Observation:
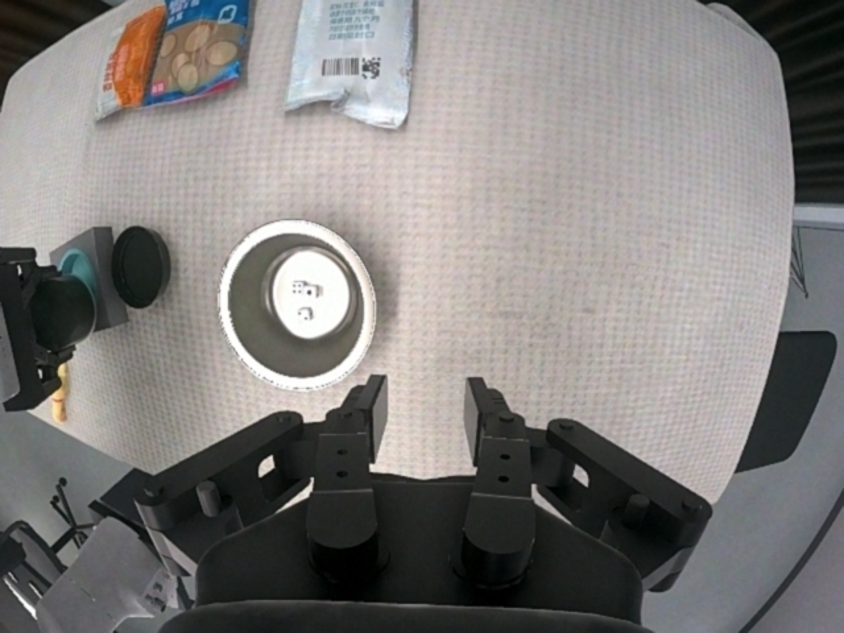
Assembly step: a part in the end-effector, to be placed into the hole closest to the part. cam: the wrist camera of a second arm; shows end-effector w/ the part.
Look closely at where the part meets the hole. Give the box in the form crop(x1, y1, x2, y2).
crop(0, 240, 200, 440)
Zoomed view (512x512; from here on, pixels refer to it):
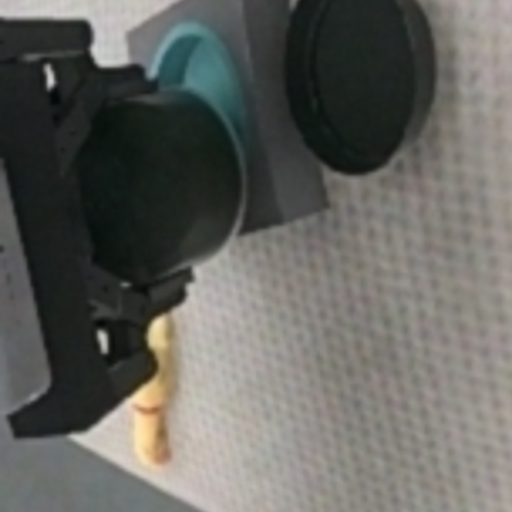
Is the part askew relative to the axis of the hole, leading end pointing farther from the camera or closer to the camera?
Farther
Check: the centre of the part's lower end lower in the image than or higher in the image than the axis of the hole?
Lower
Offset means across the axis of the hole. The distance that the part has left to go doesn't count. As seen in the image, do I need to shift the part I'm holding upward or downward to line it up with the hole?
upward
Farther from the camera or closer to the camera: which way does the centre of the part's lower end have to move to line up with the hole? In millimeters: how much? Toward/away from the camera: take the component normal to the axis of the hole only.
Unclear from this view: somewhere between 1.0 mm farther and 14.0 mm farther. I'd look again from closer, or from another side.
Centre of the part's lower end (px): [181, 176]
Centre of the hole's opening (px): [193, 124]
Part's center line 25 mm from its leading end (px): [150, 186]
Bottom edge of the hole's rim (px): [209, 212]
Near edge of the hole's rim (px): [238, 111]
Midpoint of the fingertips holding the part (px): [160, 182]
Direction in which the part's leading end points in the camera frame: [-0.32, -0.16, 0.93]
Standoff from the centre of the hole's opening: 14.7 mm
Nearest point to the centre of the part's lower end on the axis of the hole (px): [169, 129]
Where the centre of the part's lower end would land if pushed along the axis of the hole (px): [205, 170]
